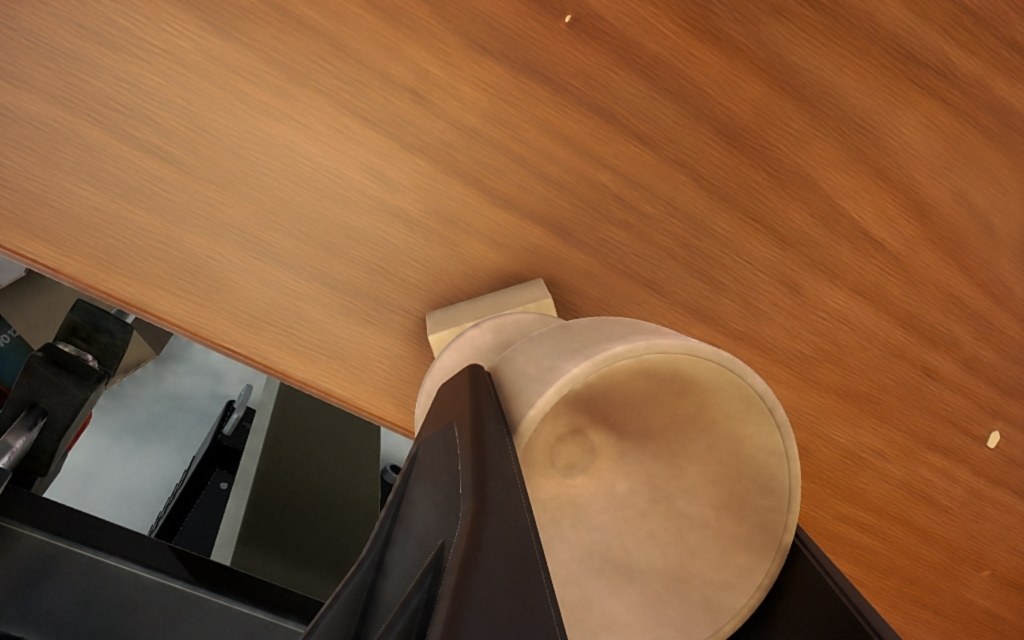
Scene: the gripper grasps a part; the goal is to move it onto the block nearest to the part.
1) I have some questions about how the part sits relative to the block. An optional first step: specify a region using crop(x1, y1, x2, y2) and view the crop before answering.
crop(250, 130, 760, 640)
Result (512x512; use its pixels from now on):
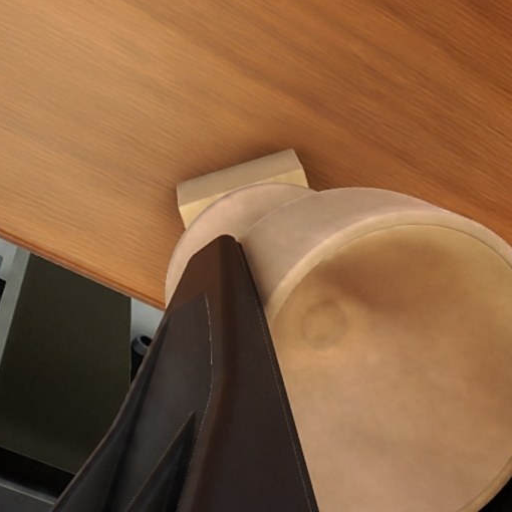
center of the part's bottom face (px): [267, 285]
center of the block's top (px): [258, 243]
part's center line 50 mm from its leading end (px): [382, 368]
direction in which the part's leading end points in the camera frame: [-0.32, -0.12, 0.94]
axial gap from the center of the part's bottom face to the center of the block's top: 25.5 mm
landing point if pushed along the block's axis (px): [251, 233]
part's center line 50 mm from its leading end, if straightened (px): [315, 450]

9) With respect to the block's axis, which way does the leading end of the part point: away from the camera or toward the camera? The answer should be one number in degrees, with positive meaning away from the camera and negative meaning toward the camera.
+10.0

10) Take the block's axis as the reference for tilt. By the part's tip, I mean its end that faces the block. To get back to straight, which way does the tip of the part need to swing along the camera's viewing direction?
Toward the camera

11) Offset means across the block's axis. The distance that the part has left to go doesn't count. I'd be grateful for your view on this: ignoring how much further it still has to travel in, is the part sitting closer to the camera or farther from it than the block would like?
closer

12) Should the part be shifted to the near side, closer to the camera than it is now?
No

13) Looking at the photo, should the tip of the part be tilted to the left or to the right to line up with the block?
To the right.
